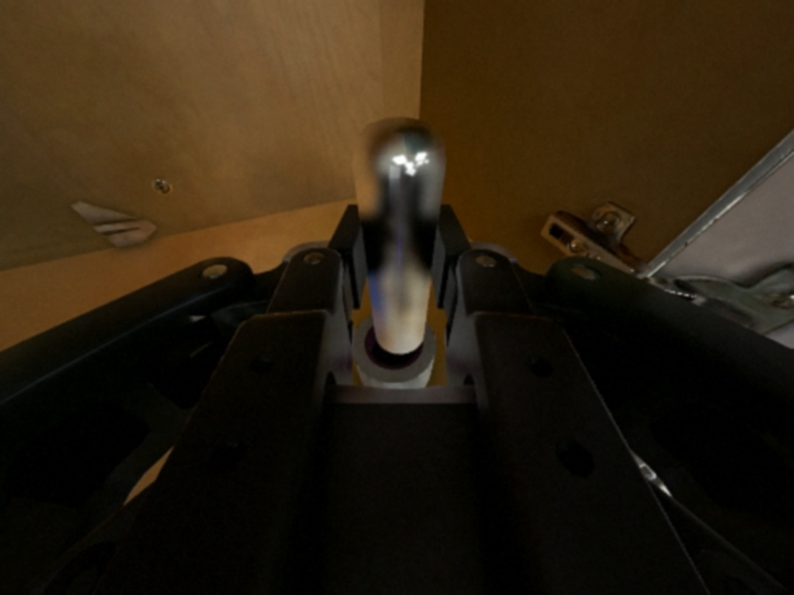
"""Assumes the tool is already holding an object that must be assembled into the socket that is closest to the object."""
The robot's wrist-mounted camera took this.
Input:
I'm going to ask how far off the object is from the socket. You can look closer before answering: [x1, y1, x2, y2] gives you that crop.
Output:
[270, 140, 600, 470]
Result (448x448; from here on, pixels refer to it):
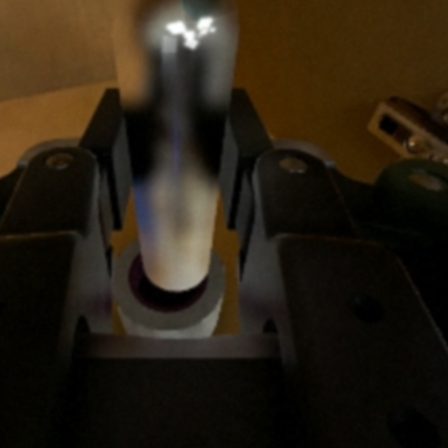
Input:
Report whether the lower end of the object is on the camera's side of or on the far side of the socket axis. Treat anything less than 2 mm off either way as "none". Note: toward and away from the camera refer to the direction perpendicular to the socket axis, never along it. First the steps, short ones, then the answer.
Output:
Lower end at (176, 263), socket at (168, 274)
Gap along the axis ≈ 15.6 mm
Pushed straight in, it lands at (176, 282)
Its miss has a component of 8.5 px towards the camera
Scale that way ≈ 2.05 px/mm
Offset = 8.5 / 2.05 = 4.1 mm
Answer: Camera's side
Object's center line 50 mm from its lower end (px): (175, 162)
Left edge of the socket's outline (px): (133, 275)
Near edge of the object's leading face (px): (177, 293)
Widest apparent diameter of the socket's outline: 68 px
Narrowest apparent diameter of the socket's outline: 60 px
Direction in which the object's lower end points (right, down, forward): [0.01, 0.69, 0.73]
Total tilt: 4 deg
